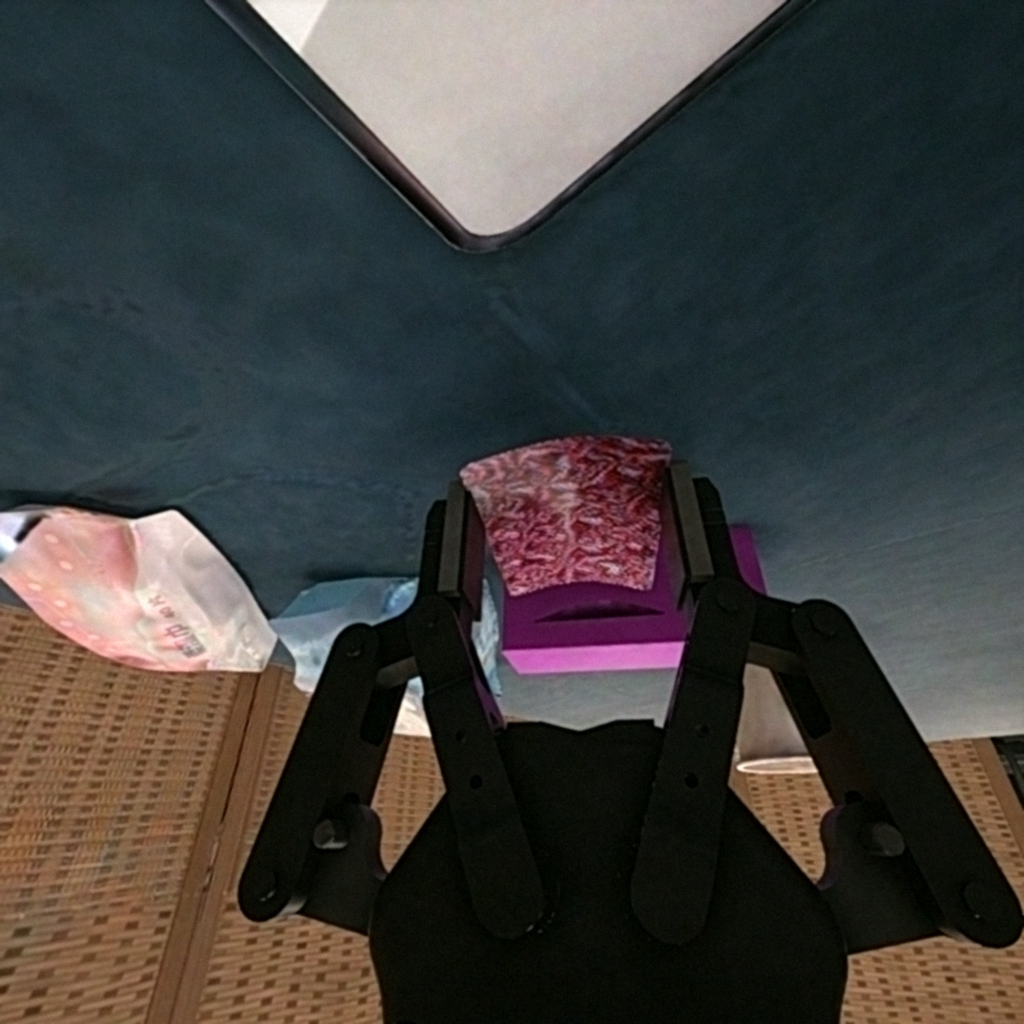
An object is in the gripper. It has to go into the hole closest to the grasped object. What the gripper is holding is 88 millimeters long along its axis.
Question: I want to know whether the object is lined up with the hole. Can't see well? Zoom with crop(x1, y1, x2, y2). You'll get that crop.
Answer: crop(430, 370, 720, 660)
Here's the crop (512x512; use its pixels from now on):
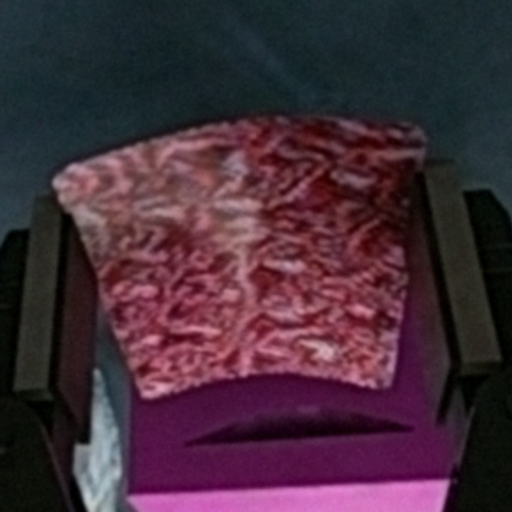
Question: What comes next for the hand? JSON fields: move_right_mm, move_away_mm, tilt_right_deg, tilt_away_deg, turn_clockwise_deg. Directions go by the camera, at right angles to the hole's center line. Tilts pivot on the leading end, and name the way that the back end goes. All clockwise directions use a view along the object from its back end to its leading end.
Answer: {"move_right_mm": 4.7, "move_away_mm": 1.4, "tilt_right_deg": -4, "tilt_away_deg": 0, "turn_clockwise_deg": 0}
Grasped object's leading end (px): x=264, y=383
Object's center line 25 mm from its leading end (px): x=257, y=332
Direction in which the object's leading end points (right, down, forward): [0.16, 0.54, 0.82]
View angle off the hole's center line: 22 degrees
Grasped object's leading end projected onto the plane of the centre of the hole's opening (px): x=278, y=432
